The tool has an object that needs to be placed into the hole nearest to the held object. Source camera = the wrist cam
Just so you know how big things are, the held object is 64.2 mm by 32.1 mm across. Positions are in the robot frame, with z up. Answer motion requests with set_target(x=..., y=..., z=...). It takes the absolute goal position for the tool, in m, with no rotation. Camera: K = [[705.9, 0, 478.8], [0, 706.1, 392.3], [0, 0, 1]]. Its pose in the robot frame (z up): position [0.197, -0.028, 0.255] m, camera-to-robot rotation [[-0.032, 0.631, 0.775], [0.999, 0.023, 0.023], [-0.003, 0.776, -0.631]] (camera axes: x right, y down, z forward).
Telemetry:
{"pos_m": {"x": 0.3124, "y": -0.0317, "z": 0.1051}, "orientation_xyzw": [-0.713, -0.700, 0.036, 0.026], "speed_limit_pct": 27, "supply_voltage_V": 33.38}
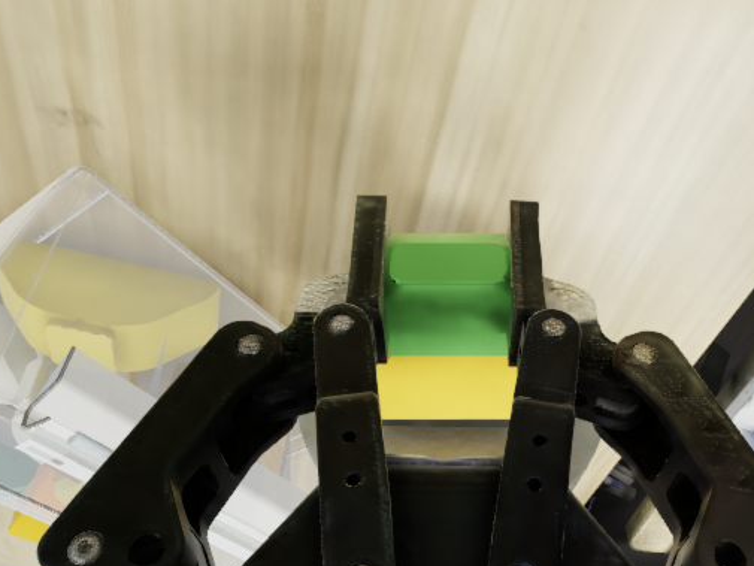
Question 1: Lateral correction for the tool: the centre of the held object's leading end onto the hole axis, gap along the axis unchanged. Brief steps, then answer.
Now at {"x": 0.3124, "y": -0.0317, "z": 0.1051}
Move by {"x": -0.0009, "y": 0.0000, "z": -0.0028}
x: 0.3124 - 0.0009 = 0.3115
y: -0.0317 + 0.0000 = -0.0317
z: 0.1051 - 0.0028 = 0.1023
=> set_target(x=0.3115, y=-0.0317, z=0.1023)
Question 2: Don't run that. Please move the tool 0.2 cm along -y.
set_target(x=0.3124, y=-0.0337, z=0.1051)
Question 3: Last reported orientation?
[-0.713, -0.700, 0.036, 0.026]
